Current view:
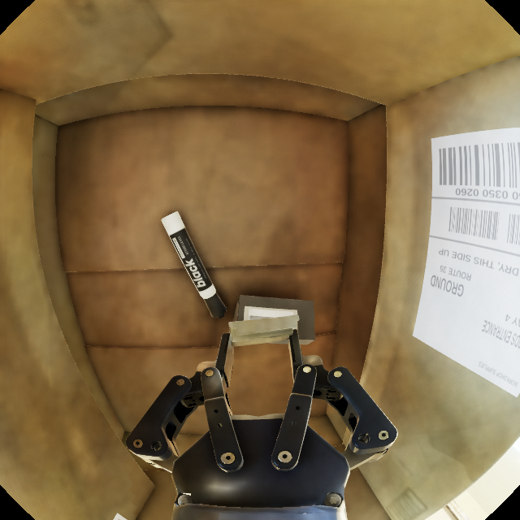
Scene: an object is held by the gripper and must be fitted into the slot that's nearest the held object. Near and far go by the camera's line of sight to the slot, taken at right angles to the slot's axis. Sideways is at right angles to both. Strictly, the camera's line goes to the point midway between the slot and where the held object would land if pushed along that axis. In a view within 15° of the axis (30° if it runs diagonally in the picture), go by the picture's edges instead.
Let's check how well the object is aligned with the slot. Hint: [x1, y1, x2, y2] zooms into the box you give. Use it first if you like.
[190, 250, 330, 390]
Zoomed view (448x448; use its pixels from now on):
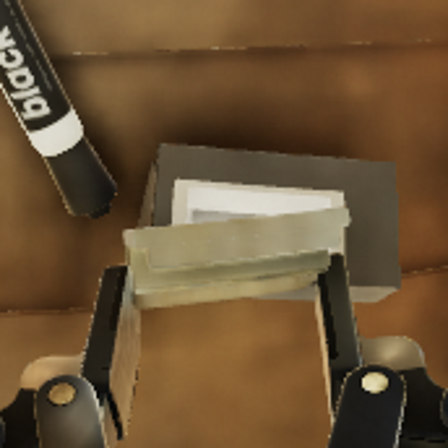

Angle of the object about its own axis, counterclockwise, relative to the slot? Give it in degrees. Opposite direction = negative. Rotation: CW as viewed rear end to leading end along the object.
11.0

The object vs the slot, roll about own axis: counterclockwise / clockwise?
Counterclockwise

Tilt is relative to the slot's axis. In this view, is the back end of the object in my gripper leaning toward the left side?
No

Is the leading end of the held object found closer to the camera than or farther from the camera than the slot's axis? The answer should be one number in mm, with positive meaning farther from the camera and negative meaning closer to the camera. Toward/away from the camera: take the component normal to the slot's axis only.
-26

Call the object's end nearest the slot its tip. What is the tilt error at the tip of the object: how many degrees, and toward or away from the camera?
11.6° away from the camera

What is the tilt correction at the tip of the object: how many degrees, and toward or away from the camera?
11.6° toward the camera

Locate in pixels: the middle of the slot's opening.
(259, 224)

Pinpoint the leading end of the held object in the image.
(214, 261)

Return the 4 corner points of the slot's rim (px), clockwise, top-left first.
(188, 186), (330, 197), (331, 262), (183, 252)

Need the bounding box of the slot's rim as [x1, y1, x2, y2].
[183, 186, 331, 262]

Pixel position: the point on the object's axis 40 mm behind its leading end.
(246, 268)

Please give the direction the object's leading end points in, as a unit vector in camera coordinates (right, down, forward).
[-0.17, 0.26, 0.95]

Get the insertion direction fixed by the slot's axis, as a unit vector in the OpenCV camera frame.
[-0.12, 0.50, 0.86]

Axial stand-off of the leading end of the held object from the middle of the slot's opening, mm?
Can't tell exactly from this far: roughly 19 to 43 mm. A closer look would settle it.

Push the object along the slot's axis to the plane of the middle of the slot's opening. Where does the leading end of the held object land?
(200, 288)

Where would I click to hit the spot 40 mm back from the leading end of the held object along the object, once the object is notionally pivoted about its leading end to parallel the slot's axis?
(236, 216)

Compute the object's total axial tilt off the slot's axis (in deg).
15.1°
